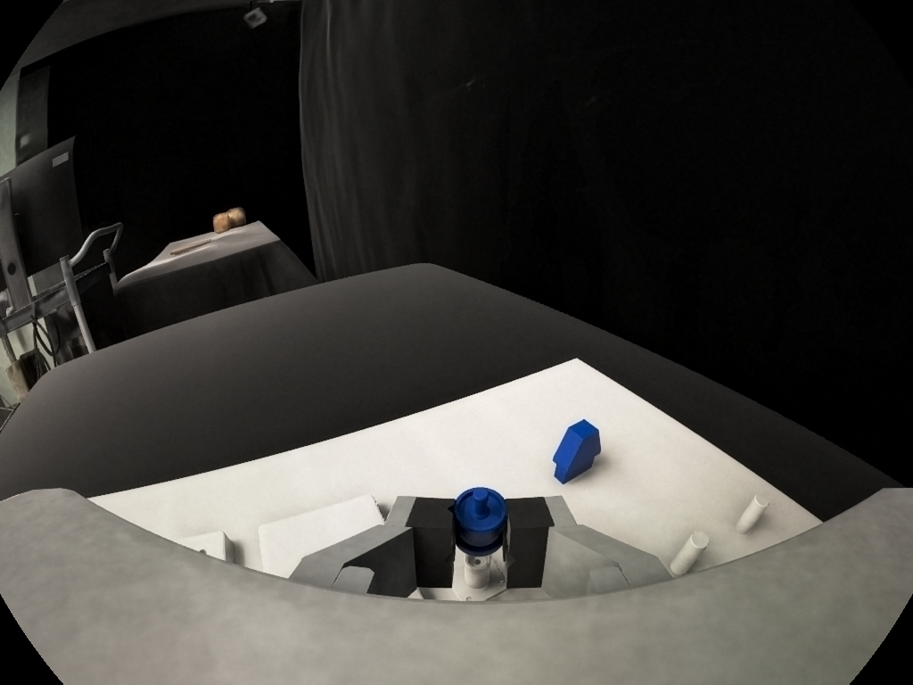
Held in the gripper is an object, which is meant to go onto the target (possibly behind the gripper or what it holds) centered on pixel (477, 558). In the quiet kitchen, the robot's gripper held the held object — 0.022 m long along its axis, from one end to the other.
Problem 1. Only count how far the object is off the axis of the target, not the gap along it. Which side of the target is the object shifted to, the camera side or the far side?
The camera side, 1.7 mm.

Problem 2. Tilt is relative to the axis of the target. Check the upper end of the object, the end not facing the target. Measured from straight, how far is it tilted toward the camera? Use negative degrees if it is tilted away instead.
6°

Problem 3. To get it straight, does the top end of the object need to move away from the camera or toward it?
Away
